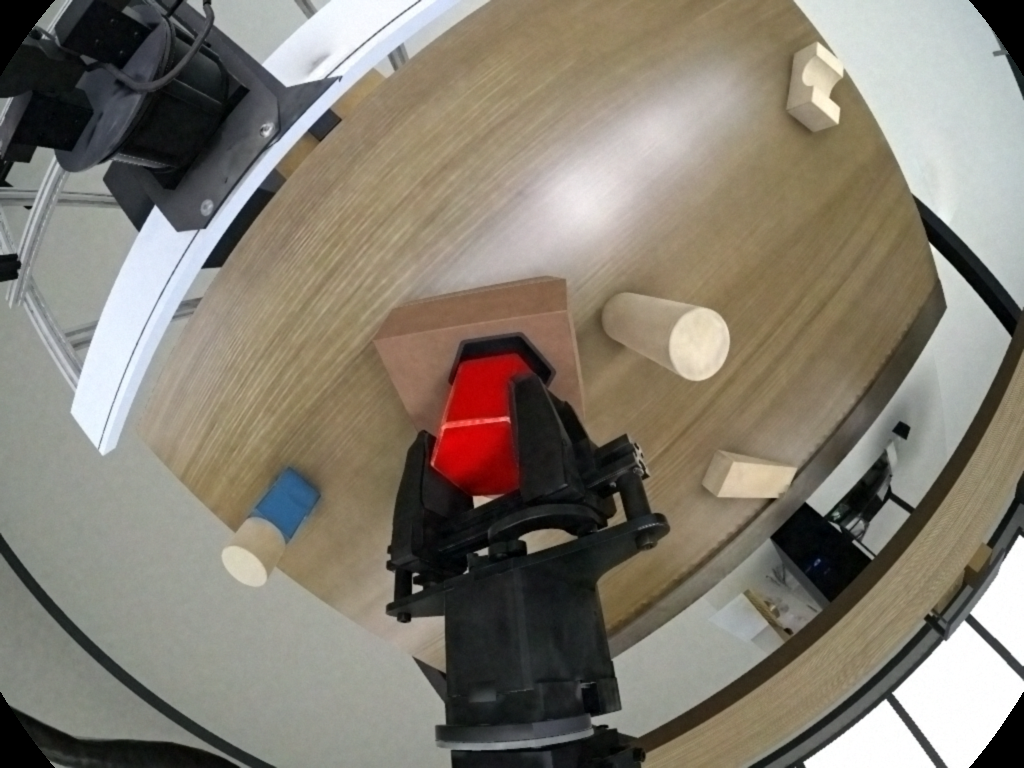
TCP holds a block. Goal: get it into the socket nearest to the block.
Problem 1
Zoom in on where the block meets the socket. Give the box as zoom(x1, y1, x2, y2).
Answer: zoom(410, 300, 630, 520)
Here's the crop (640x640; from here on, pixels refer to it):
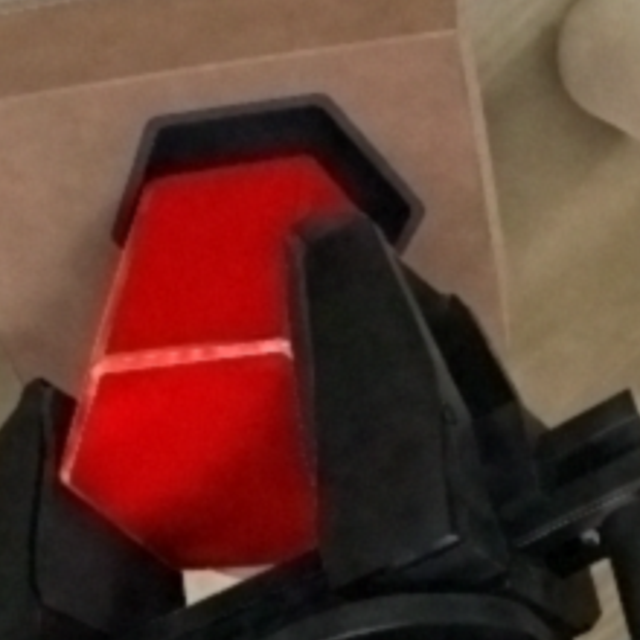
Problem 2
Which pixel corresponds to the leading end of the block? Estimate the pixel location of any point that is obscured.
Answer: (254, 272)
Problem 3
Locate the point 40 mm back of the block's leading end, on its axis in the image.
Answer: (223, 472)
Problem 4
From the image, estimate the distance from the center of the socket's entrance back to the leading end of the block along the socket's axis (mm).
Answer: 9 mm
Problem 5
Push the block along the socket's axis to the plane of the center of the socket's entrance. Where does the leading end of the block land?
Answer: (261, 235)
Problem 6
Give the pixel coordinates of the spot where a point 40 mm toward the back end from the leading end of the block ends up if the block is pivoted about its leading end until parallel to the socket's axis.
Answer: (214, 489)
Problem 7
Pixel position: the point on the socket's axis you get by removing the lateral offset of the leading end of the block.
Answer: (257, 261)
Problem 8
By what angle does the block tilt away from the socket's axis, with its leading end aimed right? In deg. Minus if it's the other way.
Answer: -1
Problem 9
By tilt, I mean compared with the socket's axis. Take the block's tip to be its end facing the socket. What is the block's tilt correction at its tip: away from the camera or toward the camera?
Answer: The tip needs 5° toward the camera.
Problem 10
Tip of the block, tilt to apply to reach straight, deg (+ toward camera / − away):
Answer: 5°
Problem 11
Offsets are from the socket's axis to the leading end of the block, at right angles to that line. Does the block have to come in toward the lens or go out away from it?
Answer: in
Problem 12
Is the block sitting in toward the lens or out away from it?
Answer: out
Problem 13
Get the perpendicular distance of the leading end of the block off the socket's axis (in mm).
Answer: 2 mm
